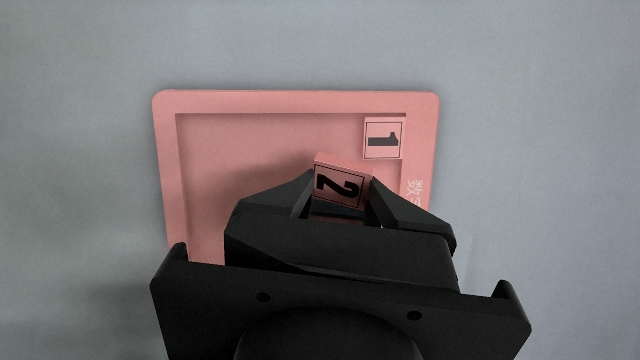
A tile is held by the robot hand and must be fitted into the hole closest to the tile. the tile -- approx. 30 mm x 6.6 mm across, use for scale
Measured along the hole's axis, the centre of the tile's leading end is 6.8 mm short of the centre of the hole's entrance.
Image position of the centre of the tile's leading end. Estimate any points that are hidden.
(338, 199)
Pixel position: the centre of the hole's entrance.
(336, 209)
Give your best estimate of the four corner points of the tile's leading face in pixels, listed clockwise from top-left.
(314, 188), (366, 202), (363, 211), (311, 196)
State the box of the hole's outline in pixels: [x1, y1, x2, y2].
[304, 198, 366, 221]
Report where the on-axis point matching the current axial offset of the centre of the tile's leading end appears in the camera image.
(337, 202)
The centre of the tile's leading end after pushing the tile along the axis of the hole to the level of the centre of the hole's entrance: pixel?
(337, 206)
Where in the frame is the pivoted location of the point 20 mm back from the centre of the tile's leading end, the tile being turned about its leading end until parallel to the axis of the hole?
(342, 176)
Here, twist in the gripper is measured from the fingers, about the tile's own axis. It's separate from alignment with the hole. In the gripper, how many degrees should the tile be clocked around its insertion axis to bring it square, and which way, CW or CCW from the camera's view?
11° CCW
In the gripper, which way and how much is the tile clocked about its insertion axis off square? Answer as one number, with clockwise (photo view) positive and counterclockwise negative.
11°
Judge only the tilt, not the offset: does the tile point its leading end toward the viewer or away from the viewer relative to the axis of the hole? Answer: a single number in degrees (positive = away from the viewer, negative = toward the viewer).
0
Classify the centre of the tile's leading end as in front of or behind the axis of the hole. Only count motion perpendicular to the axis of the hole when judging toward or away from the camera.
behind
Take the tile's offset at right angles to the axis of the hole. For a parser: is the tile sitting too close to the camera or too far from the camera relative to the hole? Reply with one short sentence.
It is too far from the camera.
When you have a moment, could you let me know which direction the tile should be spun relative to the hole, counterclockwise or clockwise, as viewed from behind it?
Counterclockwise
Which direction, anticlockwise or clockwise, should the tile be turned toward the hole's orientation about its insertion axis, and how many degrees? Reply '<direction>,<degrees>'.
anticlockwise,11
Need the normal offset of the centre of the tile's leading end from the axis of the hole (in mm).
2.2
